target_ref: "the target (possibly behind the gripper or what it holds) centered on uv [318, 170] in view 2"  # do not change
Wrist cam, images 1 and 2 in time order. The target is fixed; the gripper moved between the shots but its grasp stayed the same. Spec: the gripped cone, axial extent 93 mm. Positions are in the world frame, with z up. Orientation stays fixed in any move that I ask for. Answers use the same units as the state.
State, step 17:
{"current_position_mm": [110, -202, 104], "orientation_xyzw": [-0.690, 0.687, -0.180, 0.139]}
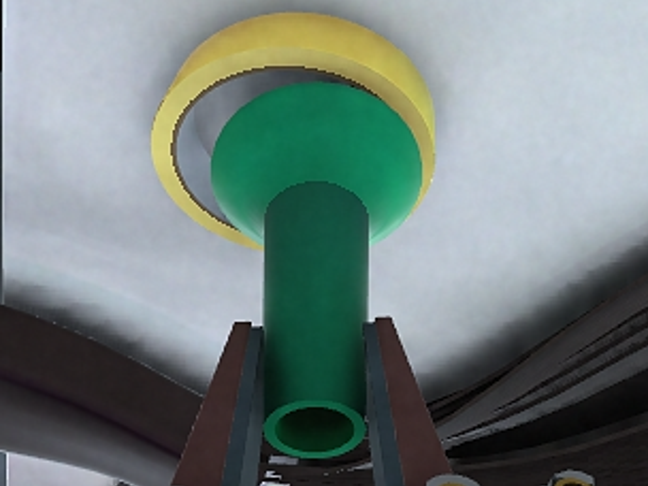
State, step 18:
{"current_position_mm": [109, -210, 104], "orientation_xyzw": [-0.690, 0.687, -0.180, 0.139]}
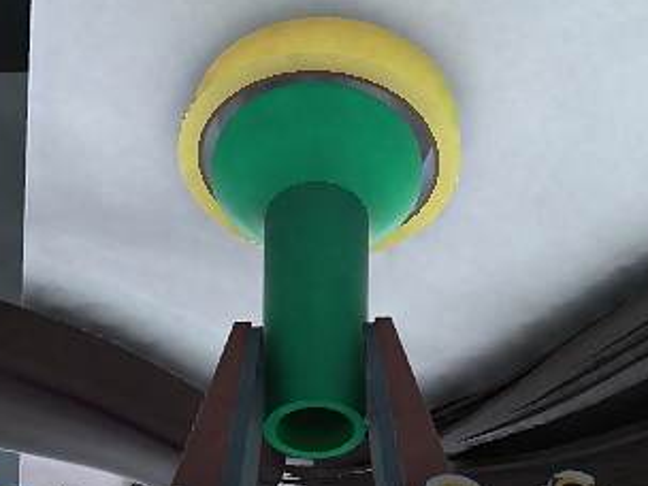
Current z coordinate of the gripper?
104 mm

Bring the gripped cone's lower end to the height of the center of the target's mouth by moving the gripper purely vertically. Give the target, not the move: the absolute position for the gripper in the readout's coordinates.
[109, -210, 96]

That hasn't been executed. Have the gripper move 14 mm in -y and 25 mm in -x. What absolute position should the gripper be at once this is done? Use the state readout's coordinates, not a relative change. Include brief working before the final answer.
Now at [109, -210, 104]
Move by [-25, -14, 0]
x: 109 - 25 = 84
y: -210 - 14 = -224
z: 104 + 0 = 104
So: [84, -224, 104]

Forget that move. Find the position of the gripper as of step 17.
[110, -202, 104]

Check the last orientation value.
[-0.690, 0.687, -0.180, 0.139]
